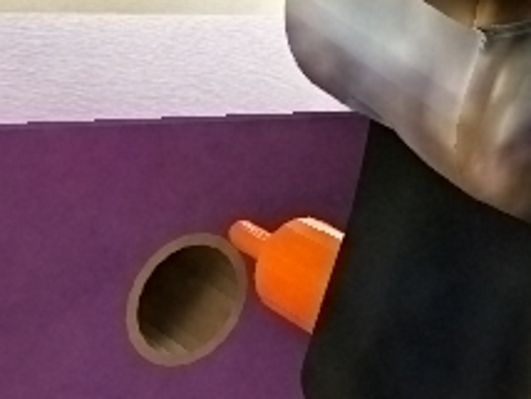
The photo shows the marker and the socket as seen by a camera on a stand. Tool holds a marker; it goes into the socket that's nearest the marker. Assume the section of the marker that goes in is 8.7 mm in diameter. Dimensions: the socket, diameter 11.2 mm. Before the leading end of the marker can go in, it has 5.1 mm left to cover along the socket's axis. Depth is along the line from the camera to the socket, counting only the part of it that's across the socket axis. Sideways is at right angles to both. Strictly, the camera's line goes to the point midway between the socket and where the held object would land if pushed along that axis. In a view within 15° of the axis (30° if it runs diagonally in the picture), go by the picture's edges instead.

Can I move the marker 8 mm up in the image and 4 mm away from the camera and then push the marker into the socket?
Not yet. That move goes the wrong way. Shift the marker 8 mm down in the image and 4 mm away from the camera. Then guide it straight in.
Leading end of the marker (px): [235, 230]
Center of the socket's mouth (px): [188, 300]
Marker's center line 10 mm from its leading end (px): [301, 267]
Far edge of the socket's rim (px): [226, 322]
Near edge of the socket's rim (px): [148, 276]
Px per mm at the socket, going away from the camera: 8.0
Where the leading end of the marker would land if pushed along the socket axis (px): [203, 211]
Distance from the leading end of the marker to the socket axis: 9 mm
